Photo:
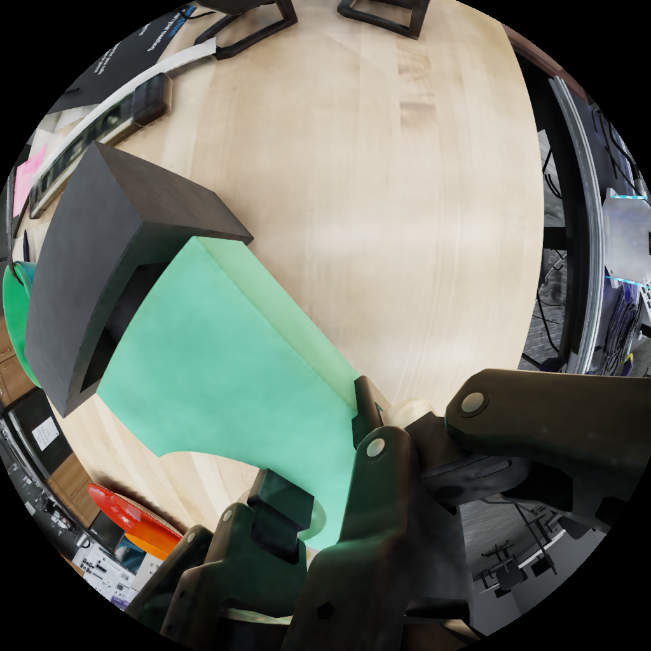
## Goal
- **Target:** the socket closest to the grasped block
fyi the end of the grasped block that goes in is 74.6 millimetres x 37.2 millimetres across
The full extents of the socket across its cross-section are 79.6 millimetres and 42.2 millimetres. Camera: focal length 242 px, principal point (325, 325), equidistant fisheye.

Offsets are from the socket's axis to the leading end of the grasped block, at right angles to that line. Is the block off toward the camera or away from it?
toward
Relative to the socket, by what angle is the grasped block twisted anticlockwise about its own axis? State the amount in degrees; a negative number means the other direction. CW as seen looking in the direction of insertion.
-1
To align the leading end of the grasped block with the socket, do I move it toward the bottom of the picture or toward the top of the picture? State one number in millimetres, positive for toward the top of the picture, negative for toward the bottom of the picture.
-11.5
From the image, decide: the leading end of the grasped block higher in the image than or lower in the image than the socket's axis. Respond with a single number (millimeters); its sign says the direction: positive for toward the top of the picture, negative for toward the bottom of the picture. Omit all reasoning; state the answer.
+11.5
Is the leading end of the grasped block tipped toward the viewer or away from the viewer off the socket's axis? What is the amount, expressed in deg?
0 deg
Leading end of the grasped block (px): (156, 316)
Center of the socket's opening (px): (130, 328)
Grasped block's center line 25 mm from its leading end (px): (202, 368)
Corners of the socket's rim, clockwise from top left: (138, 265), (203, 257), (129, 359), (79, 394)
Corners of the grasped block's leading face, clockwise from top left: (192, 234), (241, 240), (144, 354), (94, 391)
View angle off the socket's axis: 73 deg
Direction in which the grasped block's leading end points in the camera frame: [-0.64, -0.73, -0.24]
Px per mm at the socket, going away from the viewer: 0.7
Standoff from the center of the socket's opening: 9.8 mm
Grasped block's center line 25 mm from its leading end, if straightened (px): (201, 369)
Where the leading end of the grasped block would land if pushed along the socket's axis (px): (141, 296)
